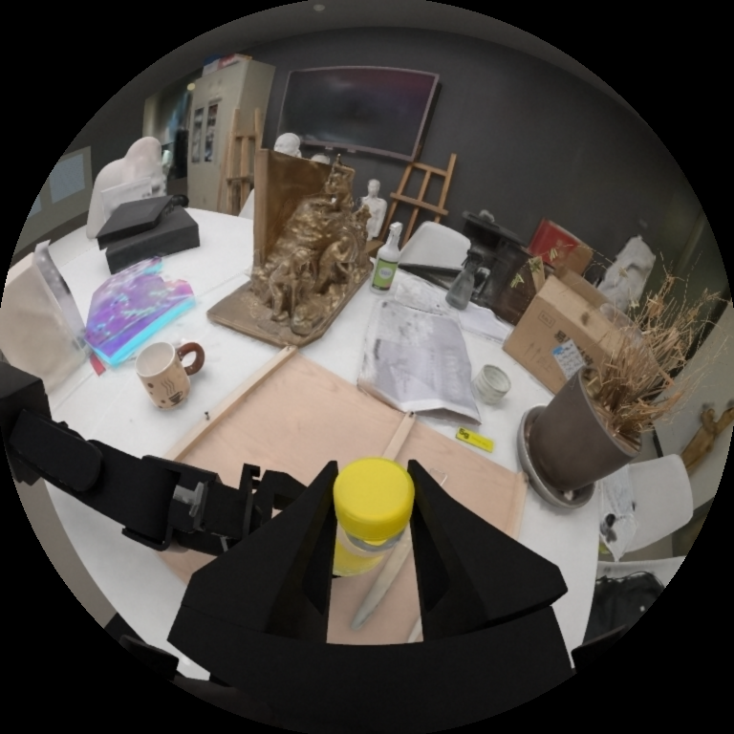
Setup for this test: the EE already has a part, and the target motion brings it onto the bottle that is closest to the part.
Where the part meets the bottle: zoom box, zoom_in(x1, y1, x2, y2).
zoom_in(300, 450, 420, 570)
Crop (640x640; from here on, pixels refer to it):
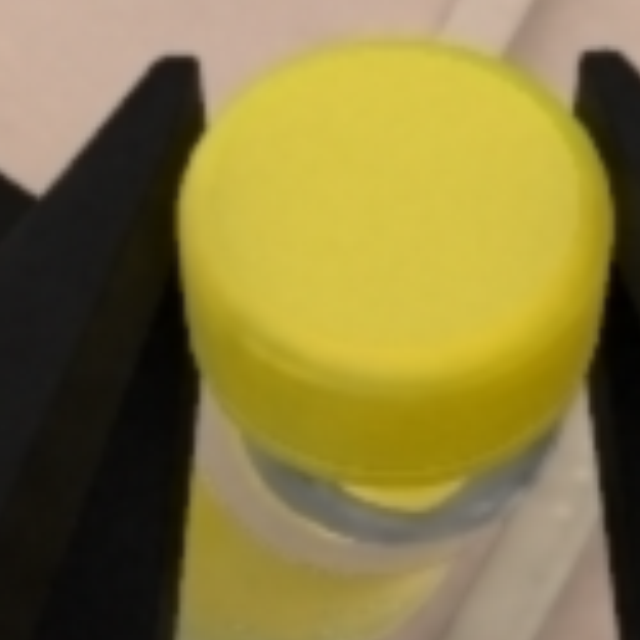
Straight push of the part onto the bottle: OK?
No. Tilt the part's tail end 12 degrees right and 16 degrees down in the image, pivoting on its leading end. Move the part 3.3 mm right and 4.7 mm down in the image. Then push it straight on.
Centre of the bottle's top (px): (415, 382)
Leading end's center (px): (393, 312)
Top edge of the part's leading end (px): (391, 152)
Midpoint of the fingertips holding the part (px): (389, 111)
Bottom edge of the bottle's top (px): (417, 532)
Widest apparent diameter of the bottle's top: 308 px
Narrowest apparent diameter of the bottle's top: 290 px
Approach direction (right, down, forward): [-0.21, 0.67, 0.71]
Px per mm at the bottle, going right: 12.1
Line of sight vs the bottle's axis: 17 degrees
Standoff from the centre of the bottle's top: 6.5 mm
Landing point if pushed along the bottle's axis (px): (374, 327)
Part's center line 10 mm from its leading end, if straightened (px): (426, 284)
